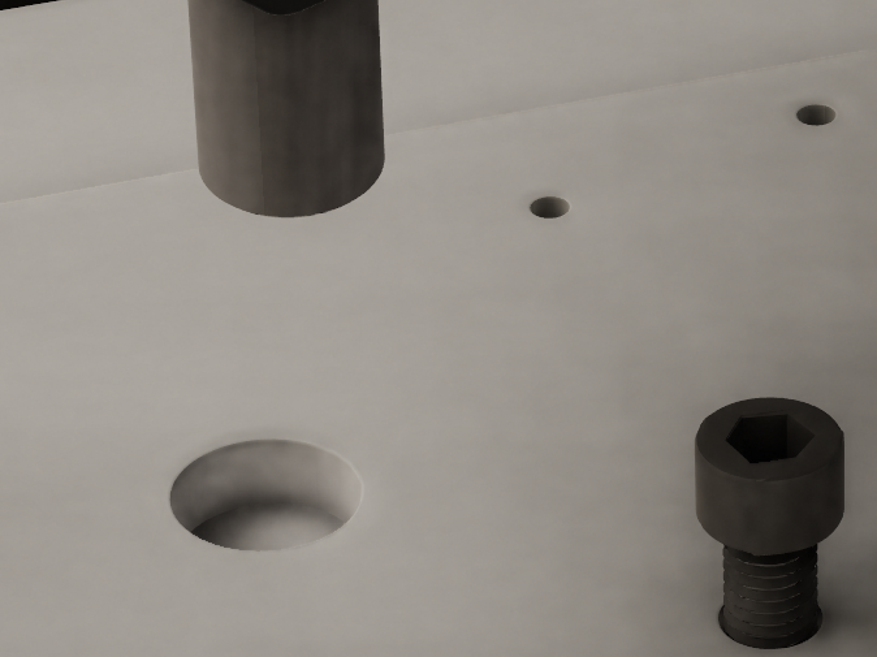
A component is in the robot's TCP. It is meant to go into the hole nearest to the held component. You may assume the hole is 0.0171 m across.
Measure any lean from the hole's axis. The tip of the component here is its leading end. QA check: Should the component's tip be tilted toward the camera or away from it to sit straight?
The tip should be tilted 5° toward the camera.

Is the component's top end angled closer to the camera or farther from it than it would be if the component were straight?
It's angled closer to the camera.

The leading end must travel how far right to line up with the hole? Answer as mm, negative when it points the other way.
-3.9

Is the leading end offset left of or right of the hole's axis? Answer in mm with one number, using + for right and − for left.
3.9

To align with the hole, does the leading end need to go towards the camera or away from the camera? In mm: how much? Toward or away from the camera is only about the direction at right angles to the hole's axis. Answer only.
away, 6.4 mm
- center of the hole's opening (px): (265,493)
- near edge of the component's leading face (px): (295,221)
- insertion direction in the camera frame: [0.06, 0.83, 0.56]
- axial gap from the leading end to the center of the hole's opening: 39.2 mm
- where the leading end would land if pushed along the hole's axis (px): (312,532)
